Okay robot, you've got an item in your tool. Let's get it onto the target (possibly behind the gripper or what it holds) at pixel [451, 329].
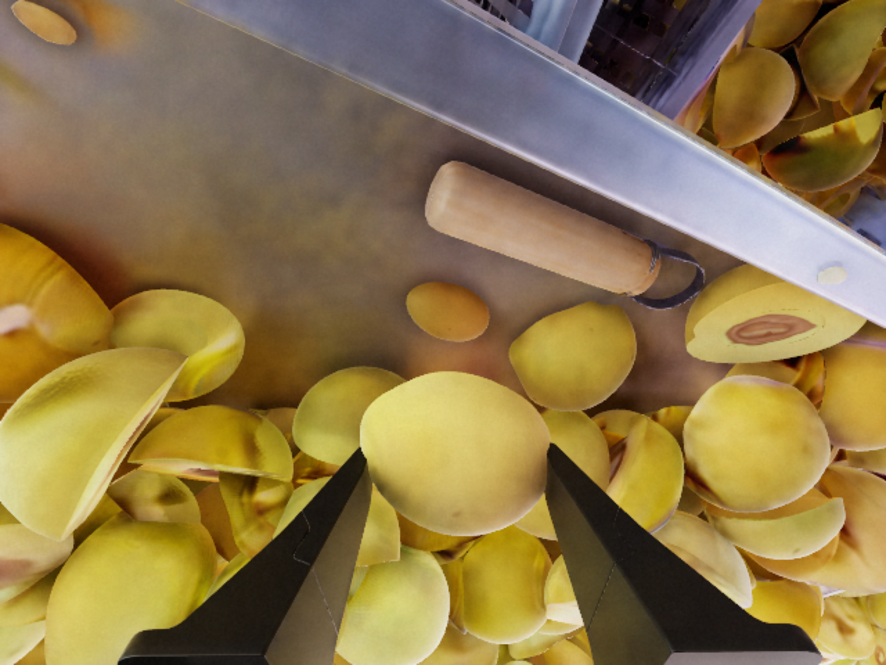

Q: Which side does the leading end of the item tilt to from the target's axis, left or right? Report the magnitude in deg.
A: 3 deg right

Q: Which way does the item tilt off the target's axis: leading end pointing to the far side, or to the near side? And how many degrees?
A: 15 deg to the far side

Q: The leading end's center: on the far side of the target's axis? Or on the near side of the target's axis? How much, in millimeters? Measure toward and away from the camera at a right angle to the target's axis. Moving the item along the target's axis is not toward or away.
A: 4.0 mm to the far side

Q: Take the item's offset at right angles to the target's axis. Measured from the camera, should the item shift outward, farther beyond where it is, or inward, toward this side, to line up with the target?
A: Inward

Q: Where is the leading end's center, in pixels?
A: (457, 444)

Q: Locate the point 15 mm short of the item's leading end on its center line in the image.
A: (459, 478)

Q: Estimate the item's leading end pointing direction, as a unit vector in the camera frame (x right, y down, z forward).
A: [-0.03, -0.51, 0.86]

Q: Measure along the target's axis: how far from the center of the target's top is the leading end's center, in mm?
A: 53.3 mm

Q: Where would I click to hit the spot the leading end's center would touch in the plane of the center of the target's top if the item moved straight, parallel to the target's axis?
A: (441, 337)

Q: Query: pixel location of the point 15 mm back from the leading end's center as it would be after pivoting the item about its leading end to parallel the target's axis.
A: (463, 484)
